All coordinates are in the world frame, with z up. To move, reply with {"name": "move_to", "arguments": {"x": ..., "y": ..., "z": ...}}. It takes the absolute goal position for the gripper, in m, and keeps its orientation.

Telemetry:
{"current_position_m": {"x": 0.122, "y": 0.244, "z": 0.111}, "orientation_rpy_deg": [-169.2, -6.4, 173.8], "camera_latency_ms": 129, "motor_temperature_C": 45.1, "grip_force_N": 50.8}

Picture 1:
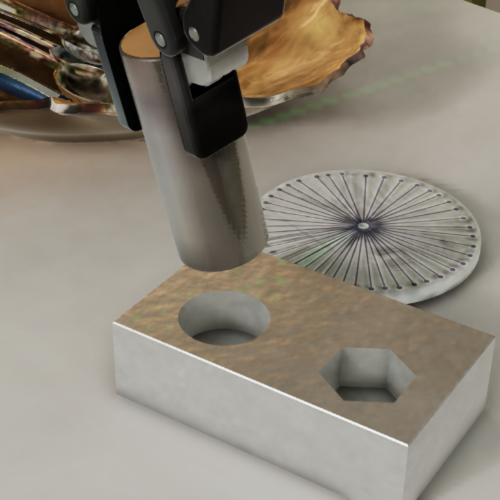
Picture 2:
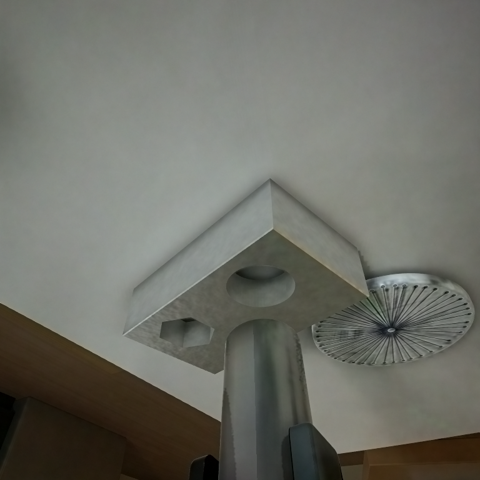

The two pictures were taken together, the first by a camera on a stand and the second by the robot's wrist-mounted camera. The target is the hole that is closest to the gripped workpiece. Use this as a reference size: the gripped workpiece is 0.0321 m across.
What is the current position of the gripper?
{"x": 0.122, "y": 0.244, "z": 0.111}
